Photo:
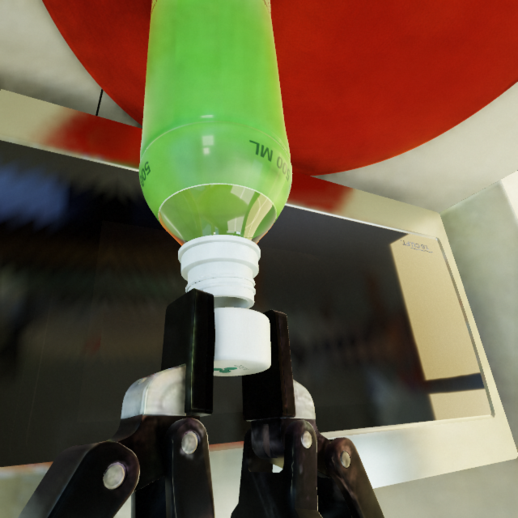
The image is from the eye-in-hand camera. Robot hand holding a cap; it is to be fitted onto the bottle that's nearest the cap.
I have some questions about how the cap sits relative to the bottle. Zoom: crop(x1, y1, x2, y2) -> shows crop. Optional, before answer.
crop(150, 230, 290, 370)
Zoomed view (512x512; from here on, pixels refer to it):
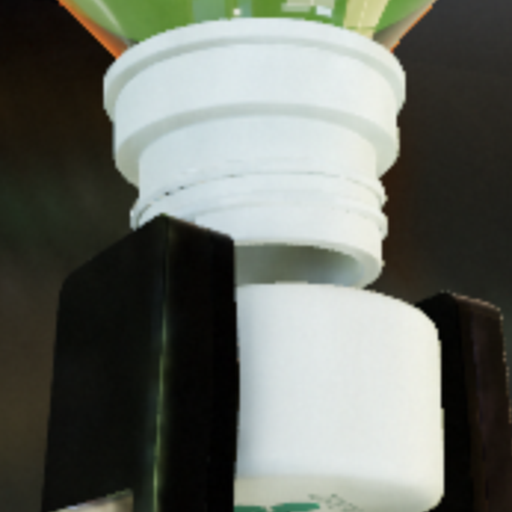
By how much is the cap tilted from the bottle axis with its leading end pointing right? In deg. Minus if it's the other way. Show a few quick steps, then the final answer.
Leading end at (289, 331)
10 mm back along its center line: (288, 430)
If it were straight, that would be at (293, 432)
The difference has a component of 4.6 px left
At about 10.3 px/mm, that's 4.6 / 10.3 = 0.4 mm
Its rear end leans asin(0.4 / 10) = 2° that way, so its leading end points right
So: 2
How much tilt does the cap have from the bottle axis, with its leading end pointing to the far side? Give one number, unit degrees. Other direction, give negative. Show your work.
Leading end at (289, 331)
10 mm back along its center line: (288, 430)
If it were straight, that would be at (293, 432)
The difference has a component of 1.3 px to the near side
At about 1.94 px/mm, that's 1.3 / 1.94 = 0.7 mm
Its rear end leans asin(0.7 / 10) = 4° that way, so its leading end points to the far side
So: 4
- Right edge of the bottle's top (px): (383, 271)
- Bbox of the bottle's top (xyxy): [137, 237, 382, 310]
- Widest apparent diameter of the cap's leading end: 299 px
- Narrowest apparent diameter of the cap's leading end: 97 px
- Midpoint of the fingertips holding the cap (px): (290, 289)
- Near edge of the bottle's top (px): (259, 237)
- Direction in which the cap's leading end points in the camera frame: [-0.03, -0.88, 0.47]
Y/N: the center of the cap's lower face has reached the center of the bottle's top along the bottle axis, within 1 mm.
No
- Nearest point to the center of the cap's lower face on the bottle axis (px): (263, 333)
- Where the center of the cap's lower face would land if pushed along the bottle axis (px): (287, 275)
